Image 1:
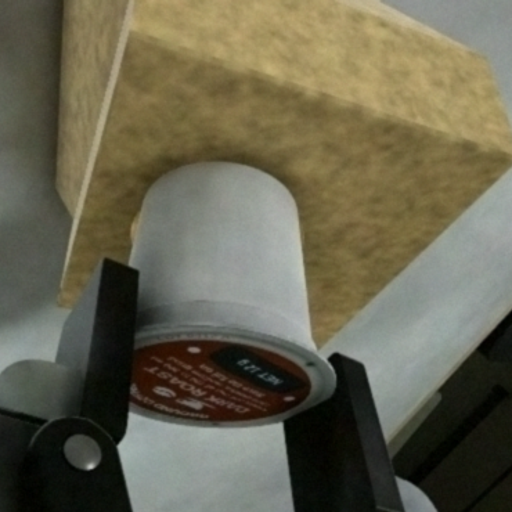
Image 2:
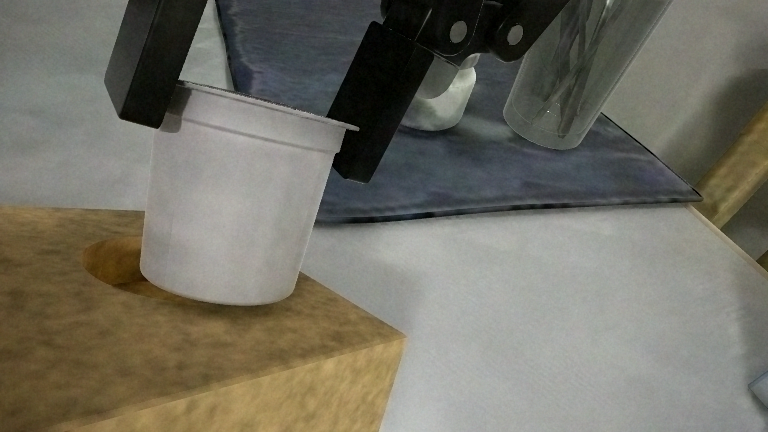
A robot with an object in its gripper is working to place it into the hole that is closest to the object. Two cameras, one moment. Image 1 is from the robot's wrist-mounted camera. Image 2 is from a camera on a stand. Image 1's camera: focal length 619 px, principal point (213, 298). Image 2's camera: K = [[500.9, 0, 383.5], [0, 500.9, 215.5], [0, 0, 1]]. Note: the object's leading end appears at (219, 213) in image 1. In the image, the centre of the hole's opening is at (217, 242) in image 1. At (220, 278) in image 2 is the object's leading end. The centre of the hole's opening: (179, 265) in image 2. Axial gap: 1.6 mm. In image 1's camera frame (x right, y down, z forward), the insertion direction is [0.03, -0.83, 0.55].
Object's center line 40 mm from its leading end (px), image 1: (210, 365)
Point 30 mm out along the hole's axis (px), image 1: (214, 343)
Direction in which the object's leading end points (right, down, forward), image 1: [0.05, -0.85, 0.52]
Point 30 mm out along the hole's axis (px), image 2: (203, 154)
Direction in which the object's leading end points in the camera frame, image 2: [-0.24, 0.96, 0.14]
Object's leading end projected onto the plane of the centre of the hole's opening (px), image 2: (218, 283)
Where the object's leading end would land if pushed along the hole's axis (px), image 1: (219, 208)
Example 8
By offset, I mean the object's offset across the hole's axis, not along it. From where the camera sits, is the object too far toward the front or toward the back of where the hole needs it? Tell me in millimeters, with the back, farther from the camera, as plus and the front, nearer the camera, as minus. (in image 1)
-13 mm
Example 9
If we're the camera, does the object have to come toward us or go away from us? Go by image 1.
away from us
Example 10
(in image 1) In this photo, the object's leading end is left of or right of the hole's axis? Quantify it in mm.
0 mm
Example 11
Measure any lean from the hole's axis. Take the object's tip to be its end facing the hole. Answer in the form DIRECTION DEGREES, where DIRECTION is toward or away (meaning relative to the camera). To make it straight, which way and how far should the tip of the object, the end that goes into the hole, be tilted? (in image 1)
away 2
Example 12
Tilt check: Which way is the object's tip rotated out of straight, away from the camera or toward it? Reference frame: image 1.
The tip is rotated 2° toward the camera.
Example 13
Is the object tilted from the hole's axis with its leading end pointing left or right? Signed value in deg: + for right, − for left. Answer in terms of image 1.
1
